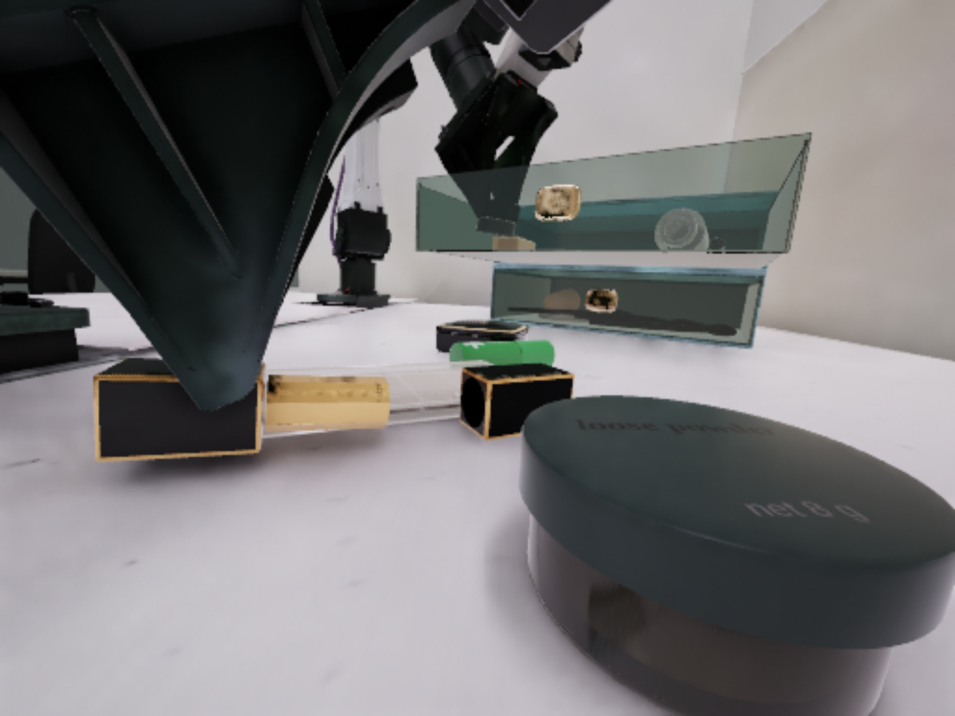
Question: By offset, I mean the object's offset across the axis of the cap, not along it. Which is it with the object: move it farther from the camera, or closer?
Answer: Move it closer to the camera, 5.3 mm.
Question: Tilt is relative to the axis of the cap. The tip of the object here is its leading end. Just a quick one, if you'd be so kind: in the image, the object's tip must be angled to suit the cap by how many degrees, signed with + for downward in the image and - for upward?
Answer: -5°
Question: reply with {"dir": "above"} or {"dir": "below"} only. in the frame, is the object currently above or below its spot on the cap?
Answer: {"dir": "above"}
